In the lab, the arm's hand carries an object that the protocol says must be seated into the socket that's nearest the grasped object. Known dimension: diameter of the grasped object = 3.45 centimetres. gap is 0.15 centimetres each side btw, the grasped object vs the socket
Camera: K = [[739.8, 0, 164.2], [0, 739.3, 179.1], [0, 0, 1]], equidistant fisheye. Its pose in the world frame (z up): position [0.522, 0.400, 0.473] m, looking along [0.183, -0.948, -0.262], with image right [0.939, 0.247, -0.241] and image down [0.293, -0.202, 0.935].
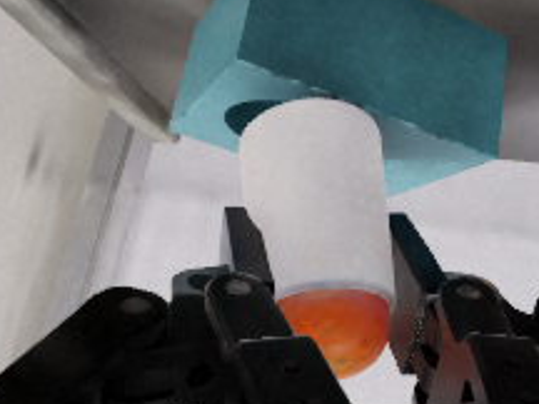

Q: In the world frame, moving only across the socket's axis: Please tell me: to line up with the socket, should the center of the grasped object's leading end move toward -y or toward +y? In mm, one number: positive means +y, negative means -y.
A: -12.3

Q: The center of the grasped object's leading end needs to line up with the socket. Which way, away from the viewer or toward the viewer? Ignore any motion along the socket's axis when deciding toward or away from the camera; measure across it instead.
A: Away

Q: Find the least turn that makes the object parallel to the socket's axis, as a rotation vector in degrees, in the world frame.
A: [20, -7, 0]

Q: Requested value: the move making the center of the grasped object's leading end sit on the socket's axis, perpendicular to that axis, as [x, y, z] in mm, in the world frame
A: [0.2, -12.3, 0.0]

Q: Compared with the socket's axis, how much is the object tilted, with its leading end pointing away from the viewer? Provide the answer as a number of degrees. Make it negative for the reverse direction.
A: 17

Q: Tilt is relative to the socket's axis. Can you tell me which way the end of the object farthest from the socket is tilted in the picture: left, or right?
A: Right

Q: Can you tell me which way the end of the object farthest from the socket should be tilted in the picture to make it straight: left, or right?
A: Left
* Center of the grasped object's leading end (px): [309, 140]
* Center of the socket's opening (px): [294, 131]
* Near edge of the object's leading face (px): [313, 95]
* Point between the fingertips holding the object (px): [308, 247]
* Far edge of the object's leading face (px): [305, 179]
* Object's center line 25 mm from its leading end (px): [318, 230]
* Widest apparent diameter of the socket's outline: 143 px
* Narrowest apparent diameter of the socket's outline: 52 px
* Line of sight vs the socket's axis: 69°
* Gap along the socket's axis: 5.9 mm
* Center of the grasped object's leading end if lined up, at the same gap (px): [289, 152]
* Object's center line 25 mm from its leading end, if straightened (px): [289, 239]
